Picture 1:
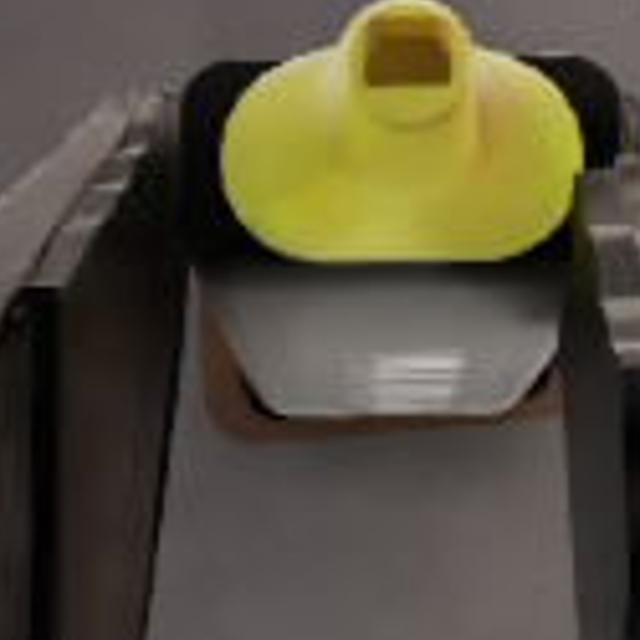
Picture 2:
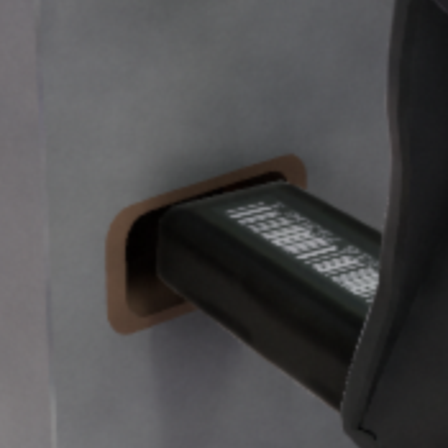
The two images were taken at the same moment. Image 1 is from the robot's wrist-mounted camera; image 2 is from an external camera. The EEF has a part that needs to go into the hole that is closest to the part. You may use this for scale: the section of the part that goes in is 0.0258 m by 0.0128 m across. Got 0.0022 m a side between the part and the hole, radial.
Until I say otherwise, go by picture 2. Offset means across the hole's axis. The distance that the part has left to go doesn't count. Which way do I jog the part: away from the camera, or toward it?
away

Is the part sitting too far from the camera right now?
No

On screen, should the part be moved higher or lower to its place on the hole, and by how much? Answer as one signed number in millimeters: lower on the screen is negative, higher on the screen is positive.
-3 mm

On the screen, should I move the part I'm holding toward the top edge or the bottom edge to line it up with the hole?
bottom

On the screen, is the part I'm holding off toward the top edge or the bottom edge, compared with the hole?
top

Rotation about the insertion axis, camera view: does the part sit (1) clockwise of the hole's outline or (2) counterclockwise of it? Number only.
1

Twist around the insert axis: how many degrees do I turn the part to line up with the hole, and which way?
4°, counterclockwise
